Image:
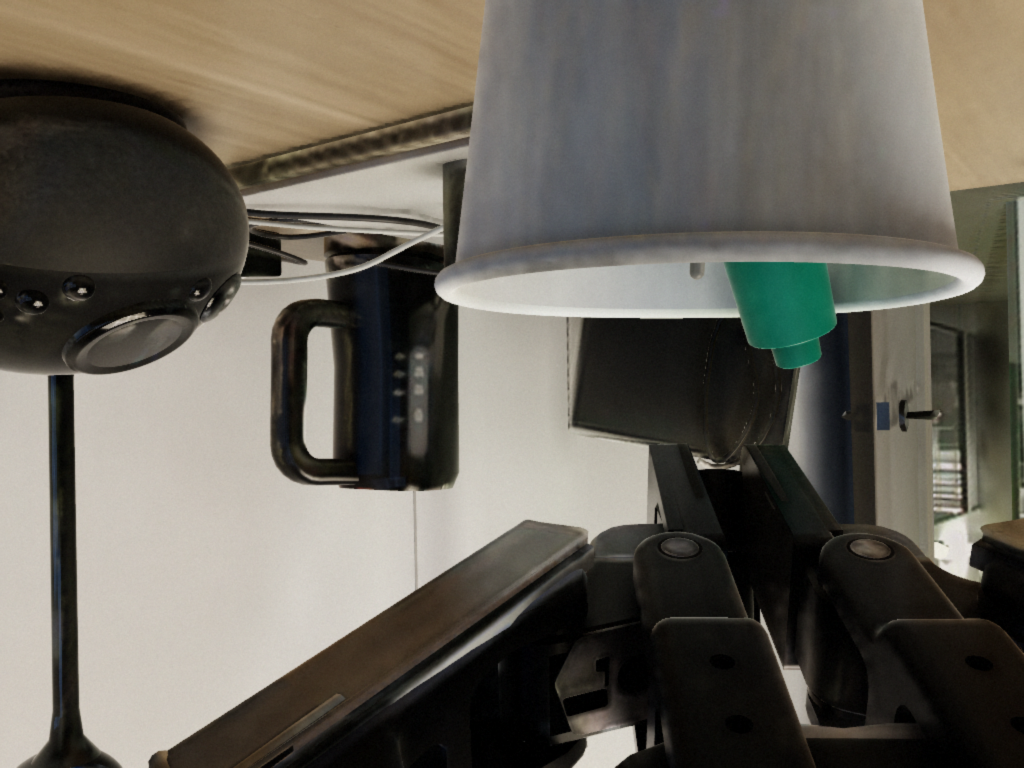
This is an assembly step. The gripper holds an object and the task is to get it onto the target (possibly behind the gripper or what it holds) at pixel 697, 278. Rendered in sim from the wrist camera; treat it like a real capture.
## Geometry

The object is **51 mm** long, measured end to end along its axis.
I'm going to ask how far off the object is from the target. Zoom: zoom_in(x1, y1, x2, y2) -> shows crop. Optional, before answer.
zoom_in(580, 220, 920, 560)
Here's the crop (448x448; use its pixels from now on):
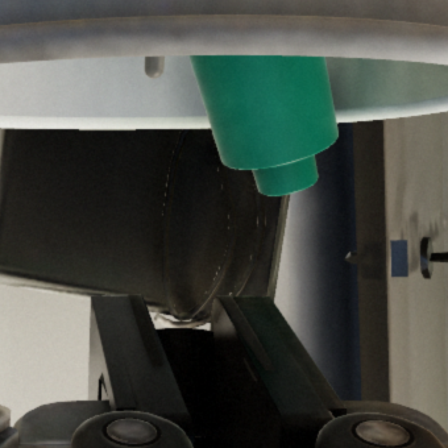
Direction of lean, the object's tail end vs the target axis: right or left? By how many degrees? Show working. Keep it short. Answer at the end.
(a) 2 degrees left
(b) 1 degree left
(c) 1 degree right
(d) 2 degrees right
Leading end at [172, 337]
10 mm back along its center line: [176, 411]
If it were straight, that would be at [173, 411]
The difference has a component of 2.8 px right
At about 7.61 px/mm, that's 2.8 / 7.61 = 0.4 mm
Its tail end leans asin(0.4 / 10) = 2° that way, so its leading end points left
Answer: d
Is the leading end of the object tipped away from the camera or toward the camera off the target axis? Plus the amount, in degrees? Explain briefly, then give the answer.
If it were straight, the object would be seen about 95° from end-on
It's seen about 78° from end-on
Its tail end leans 95 - 78 = 17° toward the camera, so its leading end points away from the camera
Answer: 17 degrees away
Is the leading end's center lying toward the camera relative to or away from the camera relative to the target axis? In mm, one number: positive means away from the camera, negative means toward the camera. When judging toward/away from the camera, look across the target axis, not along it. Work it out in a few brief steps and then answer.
Leading end at [172, 337], target at [154, 77]
Gap along the axis ≈ 35.0 mm
Pushed straight on, it lands at [168, 80]
Its miss has a component of 3.7 px away from the camera
Scale that way ≈ 0.86 px/mm
Offset = 3.7 / 0.86 = 4.3 mm
Answer: 4.3
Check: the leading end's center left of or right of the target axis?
right
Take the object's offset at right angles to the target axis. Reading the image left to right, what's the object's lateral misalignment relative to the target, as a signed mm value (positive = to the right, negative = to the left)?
+1.8 mm
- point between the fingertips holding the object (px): [175, 359]
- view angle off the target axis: 83 degrees
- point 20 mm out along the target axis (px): [157, 227]
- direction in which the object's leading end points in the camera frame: [0.01, -0.95, 0.31]
